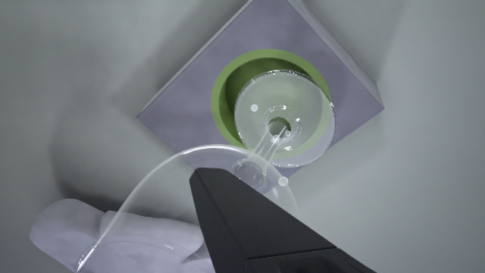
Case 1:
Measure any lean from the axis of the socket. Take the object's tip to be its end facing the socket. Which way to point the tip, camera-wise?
Toward the camera.
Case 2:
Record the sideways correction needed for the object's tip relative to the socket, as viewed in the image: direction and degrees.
Left, 9°
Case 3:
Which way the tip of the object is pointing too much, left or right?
It points too much to the right.
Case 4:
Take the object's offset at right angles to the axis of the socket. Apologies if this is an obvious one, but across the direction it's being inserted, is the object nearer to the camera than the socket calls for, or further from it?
further
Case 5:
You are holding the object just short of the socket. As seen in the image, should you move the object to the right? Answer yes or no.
No
